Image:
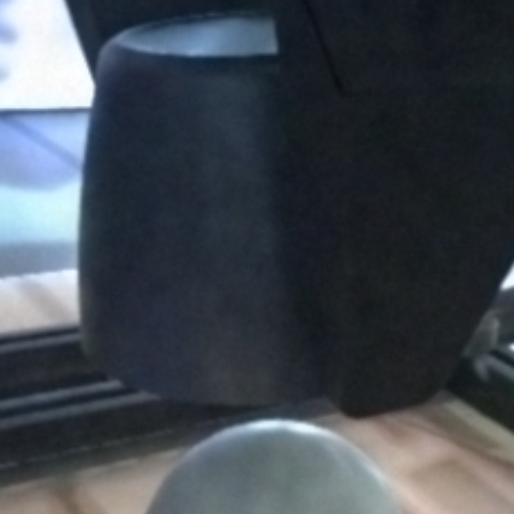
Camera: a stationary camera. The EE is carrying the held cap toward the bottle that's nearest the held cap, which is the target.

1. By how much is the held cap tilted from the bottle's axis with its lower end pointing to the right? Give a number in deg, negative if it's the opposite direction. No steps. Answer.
6
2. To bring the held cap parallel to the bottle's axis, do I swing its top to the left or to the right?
right
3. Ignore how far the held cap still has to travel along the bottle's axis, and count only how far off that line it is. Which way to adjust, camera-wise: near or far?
Far.
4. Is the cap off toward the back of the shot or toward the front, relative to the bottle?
Toward the front
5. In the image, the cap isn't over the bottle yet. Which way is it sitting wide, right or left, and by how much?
Right, 1.0 mm
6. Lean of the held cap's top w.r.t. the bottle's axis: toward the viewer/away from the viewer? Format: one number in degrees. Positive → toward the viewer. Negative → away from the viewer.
2
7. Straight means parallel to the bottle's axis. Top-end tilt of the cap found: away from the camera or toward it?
The top end is tilted 2° toward the camera.
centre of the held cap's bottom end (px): [287, 314]
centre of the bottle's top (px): [277, 435]
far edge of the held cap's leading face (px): [287, 247]
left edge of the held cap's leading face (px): [84, 328]
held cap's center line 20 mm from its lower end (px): [271, 140]
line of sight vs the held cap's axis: 67 degrees
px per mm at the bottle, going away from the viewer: 3.7
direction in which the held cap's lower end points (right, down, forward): [0.02, 0.90, 0.44]
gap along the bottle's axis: 16.7 mm
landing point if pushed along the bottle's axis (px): [285, 445]
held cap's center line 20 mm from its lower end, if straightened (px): [290, 138]
